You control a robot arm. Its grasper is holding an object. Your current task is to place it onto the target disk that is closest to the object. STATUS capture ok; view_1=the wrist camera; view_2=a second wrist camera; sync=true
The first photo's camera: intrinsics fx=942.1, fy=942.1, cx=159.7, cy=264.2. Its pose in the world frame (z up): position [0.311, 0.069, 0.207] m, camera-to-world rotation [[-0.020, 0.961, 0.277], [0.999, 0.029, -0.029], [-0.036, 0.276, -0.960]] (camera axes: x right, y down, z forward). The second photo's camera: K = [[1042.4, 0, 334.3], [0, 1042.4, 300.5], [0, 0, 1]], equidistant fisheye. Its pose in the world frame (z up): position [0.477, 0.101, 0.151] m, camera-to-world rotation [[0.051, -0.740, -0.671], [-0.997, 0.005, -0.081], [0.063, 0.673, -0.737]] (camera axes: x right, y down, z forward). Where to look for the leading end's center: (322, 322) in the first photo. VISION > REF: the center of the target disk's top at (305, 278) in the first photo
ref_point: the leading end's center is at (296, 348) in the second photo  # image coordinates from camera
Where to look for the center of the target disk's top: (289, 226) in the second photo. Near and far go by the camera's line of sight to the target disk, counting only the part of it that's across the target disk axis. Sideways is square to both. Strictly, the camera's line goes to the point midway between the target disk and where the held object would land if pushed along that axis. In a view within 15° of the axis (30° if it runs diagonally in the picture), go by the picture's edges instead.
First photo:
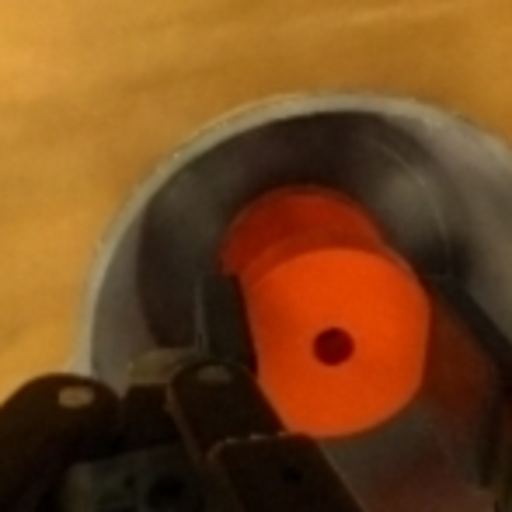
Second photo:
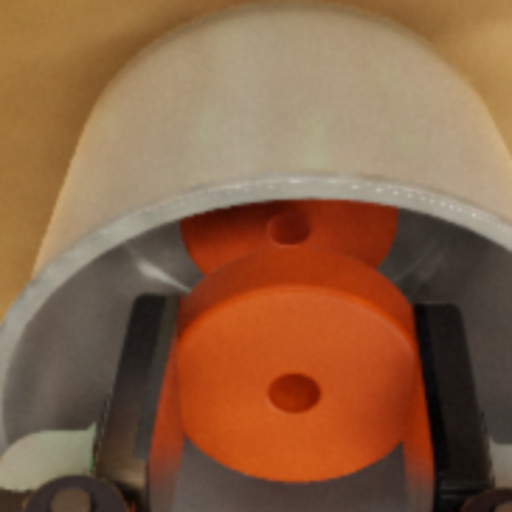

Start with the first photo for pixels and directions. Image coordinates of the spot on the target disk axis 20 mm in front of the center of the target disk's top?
(317, 308)

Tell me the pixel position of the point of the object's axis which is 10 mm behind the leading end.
(332, 347)

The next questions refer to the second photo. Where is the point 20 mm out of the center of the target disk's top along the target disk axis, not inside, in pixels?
(292, 307)

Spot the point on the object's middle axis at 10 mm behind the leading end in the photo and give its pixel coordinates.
(294, 393)

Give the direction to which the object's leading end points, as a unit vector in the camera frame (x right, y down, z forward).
[-0.01, -0.59, 0.81]

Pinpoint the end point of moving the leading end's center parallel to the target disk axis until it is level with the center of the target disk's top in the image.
(289, 227)

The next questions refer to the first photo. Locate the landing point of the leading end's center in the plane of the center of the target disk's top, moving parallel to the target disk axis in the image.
(305, 277)

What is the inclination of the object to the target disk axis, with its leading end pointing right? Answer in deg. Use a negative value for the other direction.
0

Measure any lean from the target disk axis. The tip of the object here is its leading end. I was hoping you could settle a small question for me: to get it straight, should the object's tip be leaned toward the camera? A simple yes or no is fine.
No

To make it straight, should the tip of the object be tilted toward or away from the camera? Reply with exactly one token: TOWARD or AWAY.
AWAY

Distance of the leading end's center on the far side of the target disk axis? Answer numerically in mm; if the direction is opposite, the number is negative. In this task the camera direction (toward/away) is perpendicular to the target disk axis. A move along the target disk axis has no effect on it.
0

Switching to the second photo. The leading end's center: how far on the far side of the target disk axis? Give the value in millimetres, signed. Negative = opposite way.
0
